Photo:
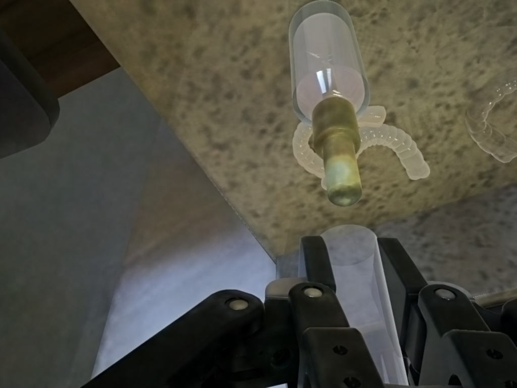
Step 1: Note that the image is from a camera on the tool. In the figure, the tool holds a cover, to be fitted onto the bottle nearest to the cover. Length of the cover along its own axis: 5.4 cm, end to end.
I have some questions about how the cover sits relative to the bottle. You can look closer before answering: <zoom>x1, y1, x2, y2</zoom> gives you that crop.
<zoom>190, 130, 440, 380</zoom>
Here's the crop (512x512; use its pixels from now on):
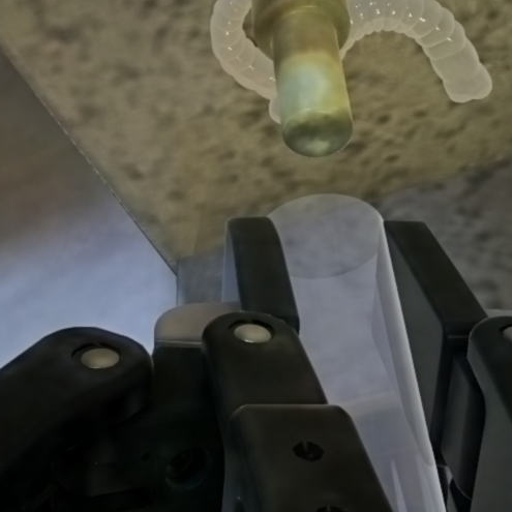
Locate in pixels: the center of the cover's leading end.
(320, 237)
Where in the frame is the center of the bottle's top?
(318, 136)
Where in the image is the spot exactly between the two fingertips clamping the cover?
(320, 274)
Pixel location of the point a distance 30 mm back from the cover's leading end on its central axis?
(346, 395)
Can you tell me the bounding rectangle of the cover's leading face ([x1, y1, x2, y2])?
[255, 193, 385, 278]
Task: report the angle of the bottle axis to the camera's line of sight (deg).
44 degrees
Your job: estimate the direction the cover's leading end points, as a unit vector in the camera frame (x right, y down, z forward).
[0.01, -0.67, 0.74]
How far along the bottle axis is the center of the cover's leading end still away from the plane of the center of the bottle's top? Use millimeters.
14.7 mm
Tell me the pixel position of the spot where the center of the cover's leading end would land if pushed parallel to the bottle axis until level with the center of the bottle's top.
(311, 173)
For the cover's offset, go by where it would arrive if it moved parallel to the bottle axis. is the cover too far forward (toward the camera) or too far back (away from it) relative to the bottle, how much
too far back, 9.0 mm
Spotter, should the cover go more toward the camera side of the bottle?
Yes
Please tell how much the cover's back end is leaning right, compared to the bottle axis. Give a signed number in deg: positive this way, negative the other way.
1
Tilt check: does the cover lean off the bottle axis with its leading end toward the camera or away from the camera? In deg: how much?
Away, 1 degree
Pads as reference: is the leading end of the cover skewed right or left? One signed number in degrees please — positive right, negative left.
-1
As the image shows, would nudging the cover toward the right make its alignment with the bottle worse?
No
